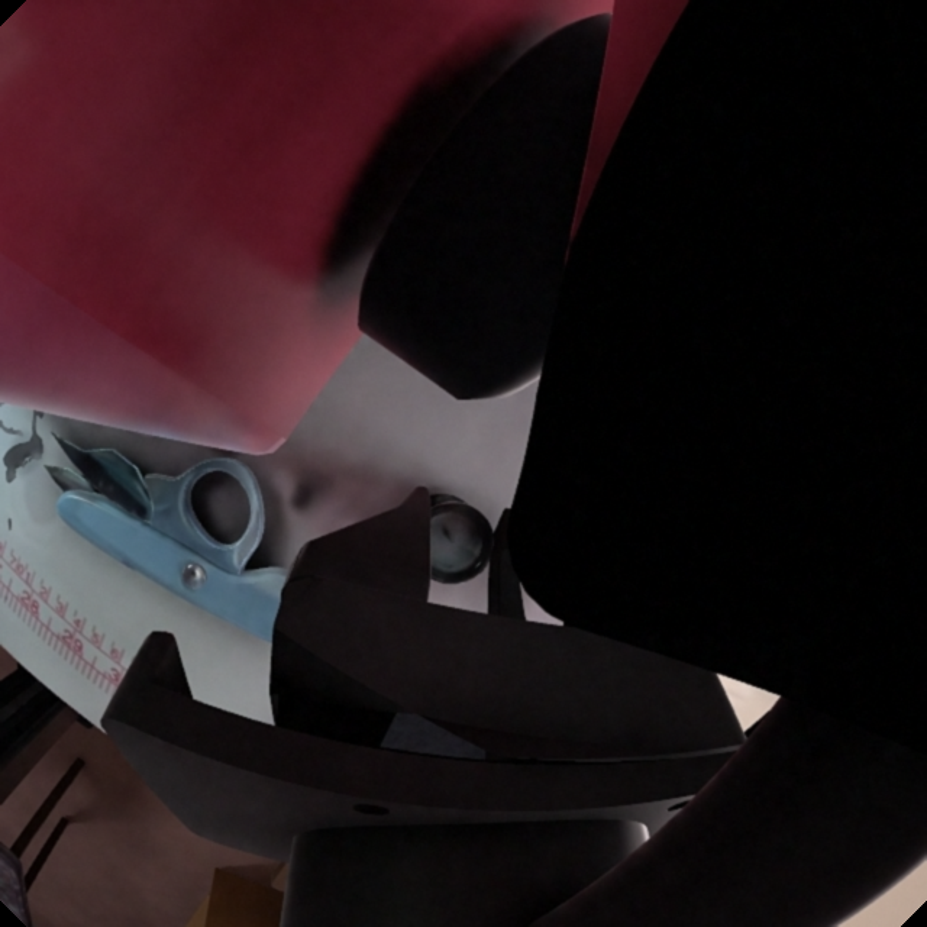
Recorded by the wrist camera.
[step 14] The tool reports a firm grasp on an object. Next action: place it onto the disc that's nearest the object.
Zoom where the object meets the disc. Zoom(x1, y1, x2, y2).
zoom(360, 460, 510, 610)
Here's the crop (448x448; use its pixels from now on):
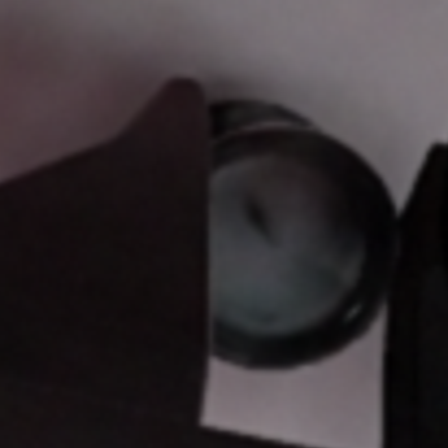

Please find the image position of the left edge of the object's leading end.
(151, 248)

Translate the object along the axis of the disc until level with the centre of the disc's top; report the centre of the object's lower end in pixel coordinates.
(242, 225)

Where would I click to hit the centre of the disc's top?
(244, 225)

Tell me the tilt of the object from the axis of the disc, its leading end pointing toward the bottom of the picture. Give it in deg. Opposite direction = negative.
-2

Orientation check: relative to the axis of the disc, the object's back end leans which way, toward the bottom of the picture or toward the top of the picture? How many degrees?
Down, 2 degrees

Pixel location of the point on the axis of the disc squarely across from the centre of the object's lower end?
(278, 246)

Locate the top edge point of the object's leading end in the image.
(276, 123)

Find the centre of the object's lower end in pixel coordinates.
(275, 246)

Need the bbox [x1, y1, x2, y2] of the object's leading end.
[151, 123, 397, 365]

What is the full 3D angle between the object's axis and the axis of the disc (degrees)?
7 degrees
